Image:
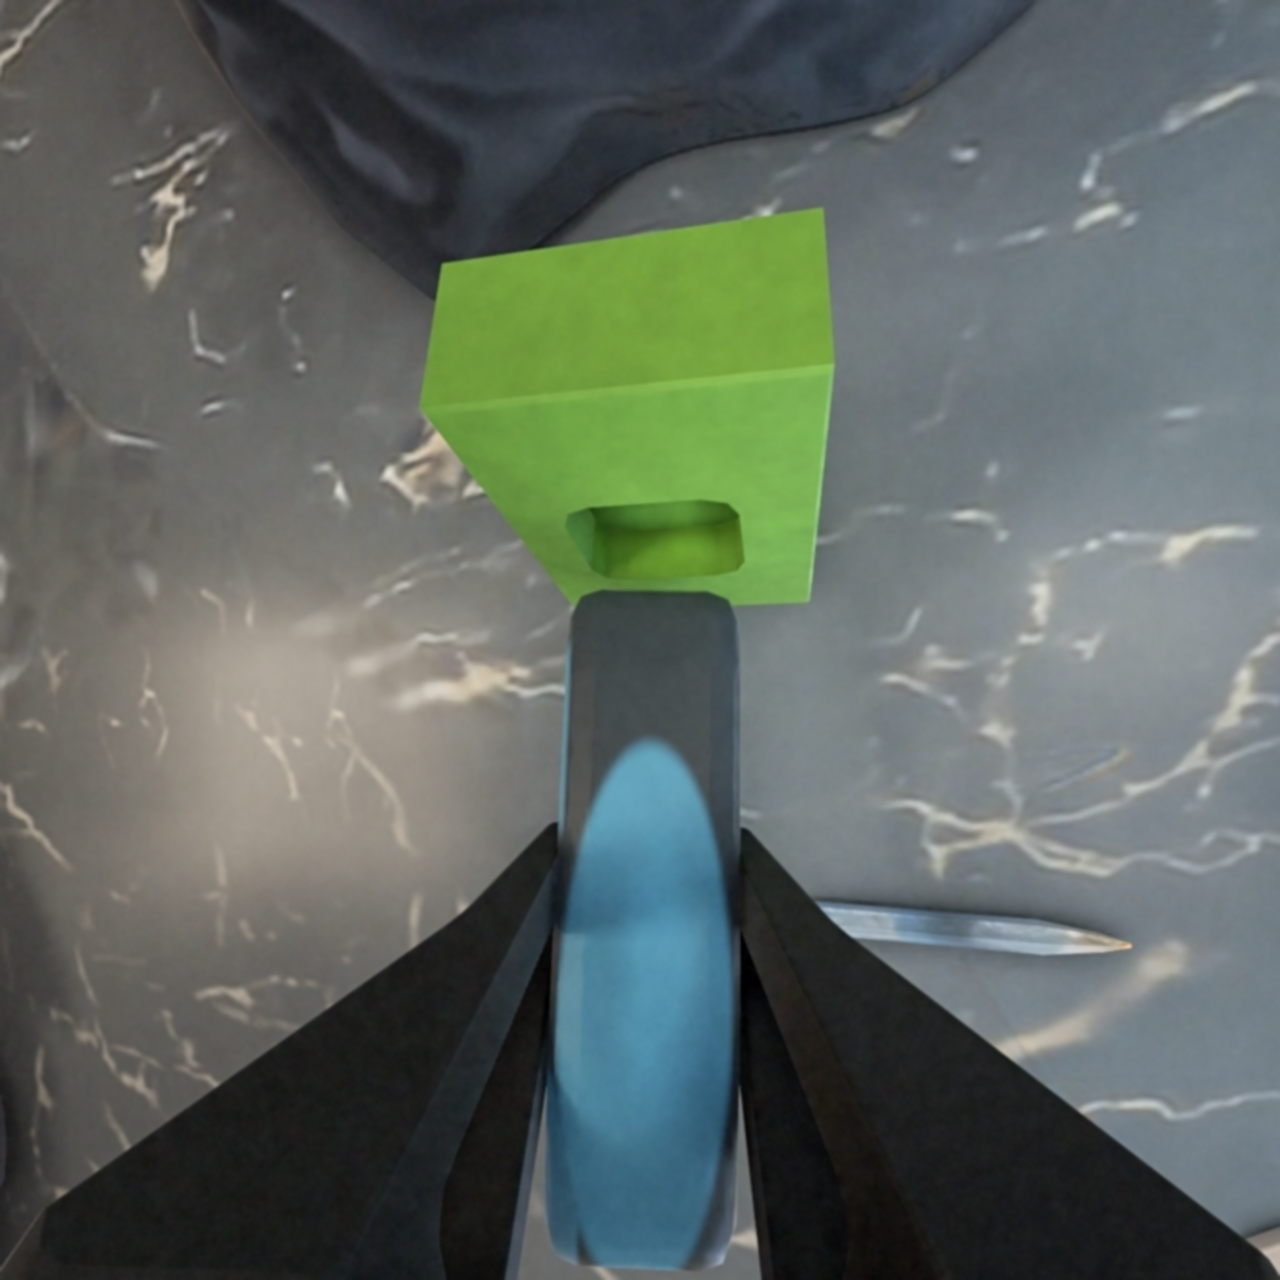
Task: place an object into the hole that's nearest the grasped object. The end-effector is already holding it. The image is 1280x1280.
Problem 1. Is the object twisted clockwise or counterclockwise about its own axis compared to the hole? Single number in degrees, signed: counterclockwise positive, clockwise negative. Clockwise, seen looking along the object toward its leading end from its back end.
-10.0
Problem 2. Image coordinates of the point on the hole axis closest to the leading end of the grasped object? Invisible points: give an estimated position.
[657, 591]
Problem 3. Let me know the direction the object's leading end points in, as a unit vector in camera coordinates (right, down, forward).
[0.03, -0.98, 0.19]
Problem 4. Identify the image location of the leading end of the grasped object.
[654, 600]
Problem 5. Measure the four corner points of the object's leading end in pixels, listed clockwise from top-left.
[577, 581], [732, 584], [718, 617], [591, 614]
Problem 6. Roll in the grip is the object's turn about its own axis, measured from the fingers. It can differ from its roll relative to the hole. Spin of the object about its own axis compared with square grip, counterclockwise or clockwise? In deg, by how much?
counterclockwise, 0.7°
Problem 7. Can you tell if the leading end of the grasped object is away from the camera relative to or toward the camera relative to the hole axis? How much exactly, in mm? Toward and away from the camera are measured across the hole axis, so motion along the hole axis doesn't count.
away, 4 mm
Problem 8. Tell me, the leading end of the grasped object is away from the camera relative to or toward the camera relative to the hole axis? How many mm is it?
away, 4 mm
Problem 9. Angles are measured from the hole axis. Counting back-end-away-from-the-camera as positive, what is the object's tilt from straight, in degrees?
7.6 degrees
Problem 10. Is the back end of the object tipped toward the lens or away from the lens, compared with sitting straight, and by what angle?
Away from the lens, 7.6°
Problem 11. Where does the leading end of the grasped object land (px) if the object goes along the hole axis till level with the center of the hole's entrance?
[656, 555]
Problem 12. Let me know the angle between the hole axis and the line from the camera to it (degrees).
63.5°
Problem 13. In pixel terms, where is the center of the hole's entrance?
[658, 544]
